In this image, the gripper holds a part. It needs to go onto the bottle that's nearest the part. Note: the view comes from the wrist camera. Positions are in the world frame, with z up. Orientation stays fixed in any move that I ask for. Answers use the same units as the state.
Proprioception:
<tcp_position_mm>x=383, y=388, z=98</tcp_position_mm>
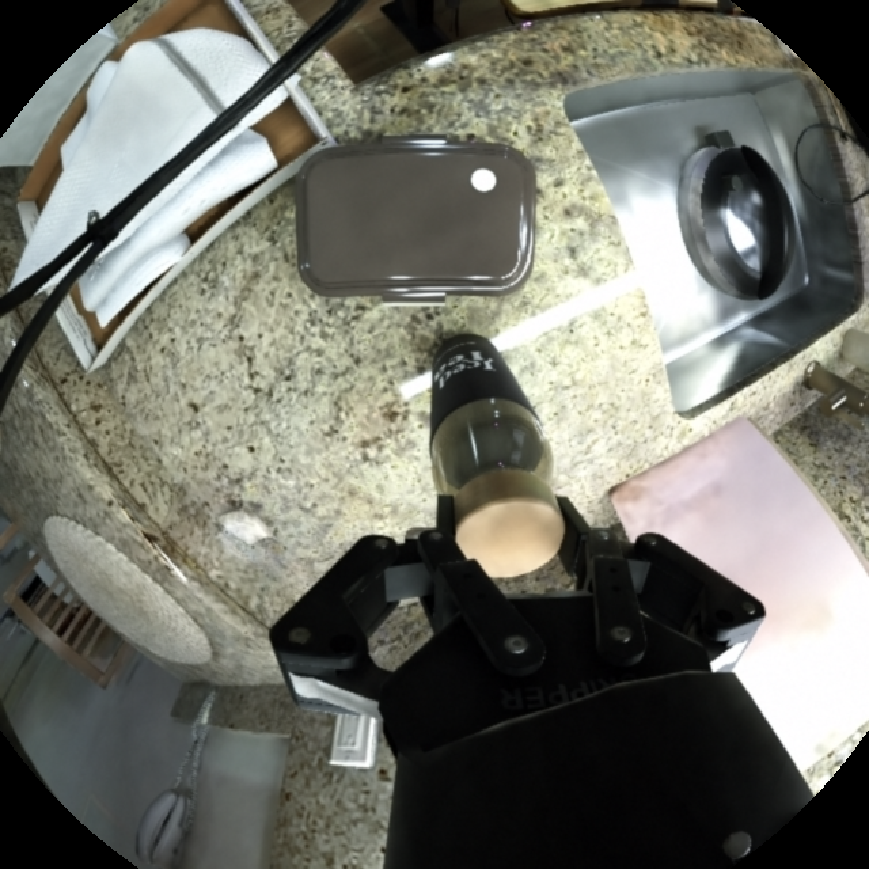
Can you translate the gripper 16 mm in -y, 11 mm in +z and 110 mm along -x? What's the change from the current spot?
x=-110, y=-16, z=11

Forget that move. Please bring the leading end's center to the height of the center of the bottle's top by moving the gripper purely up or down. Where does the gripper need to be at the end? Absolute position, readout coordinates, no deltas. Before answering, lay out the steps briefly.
Now at x=383, y=388, z=98
Move by x=0, y=0, z=-5
x: 383 + 0 = 383
y: 388 + 0 = 388
z: 98 - 5 = 93
Answer: x=383, y=388, z=93
